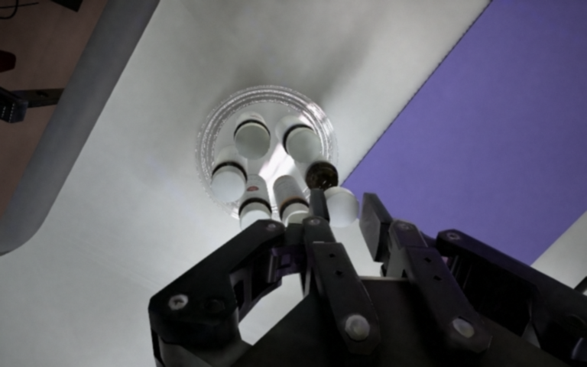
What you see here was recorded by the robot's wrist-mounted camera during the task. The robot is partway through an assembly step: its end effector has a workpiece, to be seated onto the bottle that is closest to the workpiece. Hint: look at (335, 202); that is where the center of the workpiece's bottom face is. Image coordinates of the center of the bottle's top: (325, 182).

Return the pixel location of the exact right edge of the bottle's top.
(338, 181)
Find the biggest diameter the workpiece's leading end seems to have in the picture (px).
34 px
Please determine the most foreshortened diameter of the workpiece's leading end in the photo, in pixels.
32 px
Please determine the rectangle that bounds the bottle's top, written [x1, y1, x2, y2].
[312, 169, 338, 194]
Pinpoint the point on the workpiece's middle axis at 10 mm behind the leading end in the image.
(340, 208)
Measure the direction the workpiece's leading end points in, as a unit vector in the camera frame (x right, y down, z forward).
[-0.10, -0.23, 0.97]
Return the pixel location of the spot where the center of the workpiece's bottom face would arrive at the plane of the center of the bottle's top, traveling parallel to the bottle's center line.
(324, 188)
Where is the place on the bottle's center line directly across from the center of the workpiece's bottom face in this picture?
(336, 196)
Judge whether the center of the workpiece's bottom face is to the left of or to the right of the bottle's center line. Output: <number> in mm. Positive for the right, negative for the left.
-0.4
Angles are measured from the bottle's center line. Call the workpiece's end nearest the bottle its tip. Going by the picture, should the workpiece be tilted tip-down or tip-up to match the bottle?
tip-up
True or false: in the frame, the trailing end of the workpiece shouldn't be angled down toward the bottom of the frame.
False
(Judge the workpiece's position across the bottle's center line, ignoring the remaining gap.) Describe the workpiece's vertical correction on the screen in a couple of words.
Move it up
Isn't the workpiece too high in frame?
No
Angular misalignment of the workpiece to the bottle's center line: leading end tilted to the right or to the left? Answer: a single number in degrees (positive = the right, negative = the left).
2.9
